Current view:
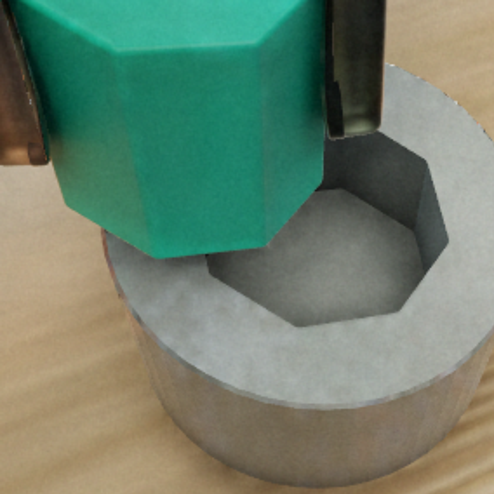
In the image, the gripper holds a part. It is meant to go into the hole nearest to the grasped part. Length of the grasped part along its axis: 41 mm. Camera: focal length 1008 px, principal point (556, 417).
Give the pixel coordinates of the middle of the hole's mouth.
(323, 214)
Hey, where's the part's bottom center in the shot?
(191, 154)
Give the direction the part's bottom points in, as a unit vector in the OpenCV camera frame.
[-0.23, 0.42, 0.88]
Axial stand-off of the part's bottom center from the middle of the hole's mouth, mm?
5.1 mm
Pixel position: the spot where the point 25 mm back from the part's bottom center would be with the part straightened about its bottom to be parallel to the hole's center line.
(171, 41)
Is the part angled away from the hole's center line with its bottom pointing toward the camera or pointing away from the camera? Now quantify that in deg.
toward, 4.6 degrees
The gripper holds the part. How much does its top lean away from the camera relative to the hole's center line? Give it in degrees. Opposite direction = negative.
4.6
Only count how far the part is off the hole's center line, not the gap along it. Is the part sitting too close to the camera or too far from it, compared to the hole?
Too far
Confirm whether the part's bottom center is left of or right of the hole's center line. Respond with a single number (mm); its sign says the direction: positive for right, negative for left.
-19.0
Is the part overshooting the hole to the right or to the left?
left
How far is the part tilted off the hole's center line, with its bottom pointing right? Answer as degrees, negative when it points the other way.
-1.2
